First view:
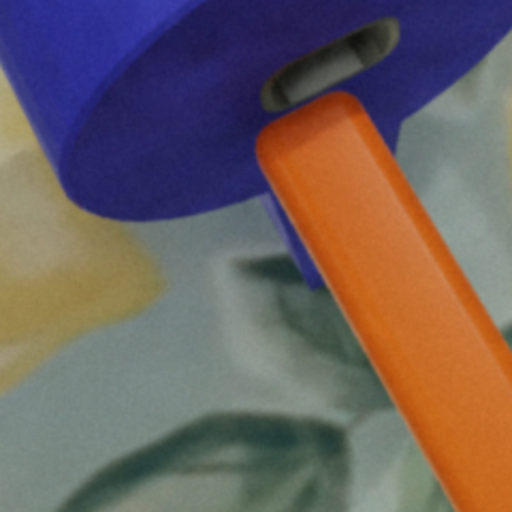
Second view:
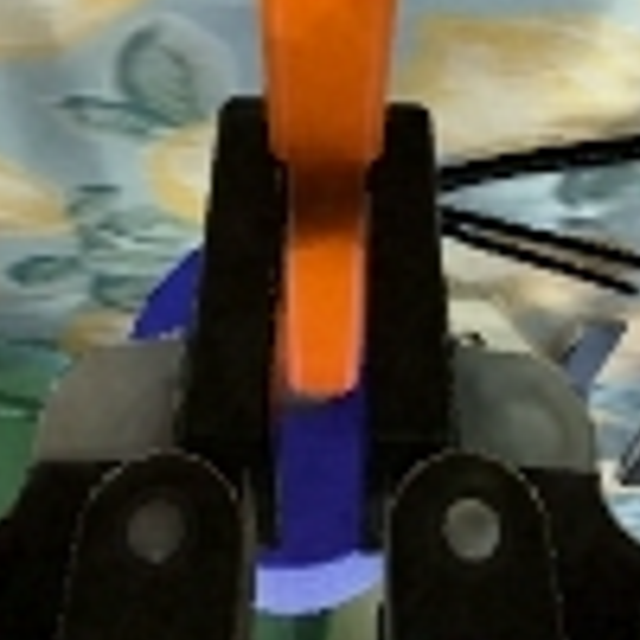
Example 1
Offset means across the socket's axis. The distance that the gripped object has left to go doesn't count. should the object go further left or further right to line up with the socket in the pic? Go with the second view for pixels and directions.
further left

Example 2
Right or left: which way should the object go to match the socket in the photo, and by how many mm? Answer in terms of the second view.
Left, 5.2 mm
